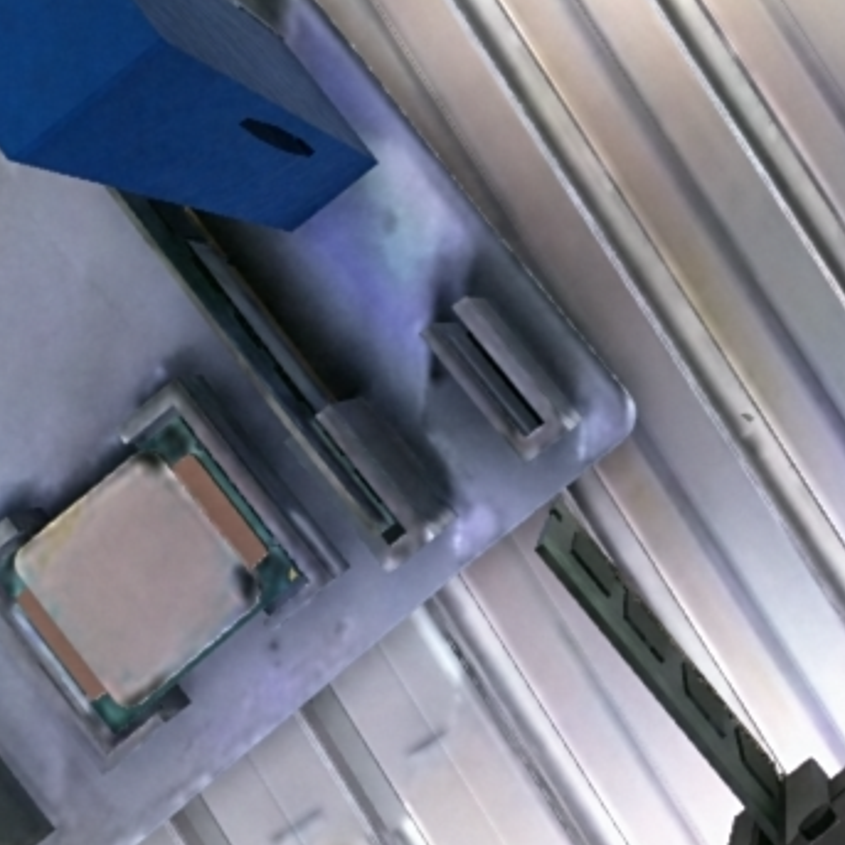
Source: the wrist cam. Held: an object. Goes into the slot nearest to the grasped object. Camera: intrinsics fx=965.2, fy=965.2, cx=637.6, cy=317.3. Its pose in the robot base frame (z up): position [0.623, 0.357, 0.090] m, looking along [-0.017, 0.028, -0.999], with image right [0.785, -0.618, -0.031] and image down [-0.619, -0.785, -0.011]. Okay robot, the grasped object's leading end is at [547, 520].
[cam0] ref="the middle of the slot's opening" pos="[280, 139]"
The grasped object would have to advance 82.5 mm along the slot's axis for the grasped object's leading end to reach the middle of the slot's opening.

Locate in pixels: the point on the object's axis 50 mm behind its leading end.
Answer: [745, 763]

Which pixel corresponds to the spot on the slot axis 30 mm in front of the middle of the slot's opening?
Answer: [381, 268]

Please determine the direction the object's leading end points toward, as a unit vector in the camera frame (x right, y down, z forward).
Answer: [-0.63, -0.78, -0.03]

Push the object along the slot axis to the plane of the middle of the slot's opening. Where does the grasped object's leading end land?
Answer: [230, 112]

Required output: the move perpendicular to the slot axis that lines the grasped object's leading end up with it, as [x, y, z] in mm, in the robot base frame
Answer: [-0.4, 0.0, -20.9]

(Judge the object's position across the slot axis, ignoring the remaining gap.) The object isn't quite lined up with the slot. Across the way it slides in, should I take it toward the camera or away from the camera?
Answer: away

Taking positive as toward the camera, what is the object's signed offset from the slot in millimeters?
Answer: +20.5 mm

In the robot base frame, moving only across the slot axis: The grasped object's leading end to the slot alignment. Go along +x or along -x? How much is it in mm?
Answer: -x, 0.4 mm

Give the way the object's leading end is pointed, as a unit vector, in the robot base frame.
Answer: [-0.01, 1.00, 0.06]

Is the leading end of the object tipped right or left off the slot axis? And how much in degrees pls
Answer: Left, 1 deg

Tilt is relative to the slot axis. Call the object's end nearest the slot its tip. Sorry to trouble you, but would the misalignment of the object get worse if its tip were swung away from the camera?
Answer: No

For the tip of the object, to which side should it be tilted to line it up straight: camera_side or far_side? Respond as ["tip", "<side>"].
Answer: ["tip", "far_side"]

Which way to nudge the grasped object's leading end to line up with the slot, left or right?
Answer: Right

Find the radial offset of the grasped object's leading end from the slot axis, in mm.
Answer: 20.9 mm
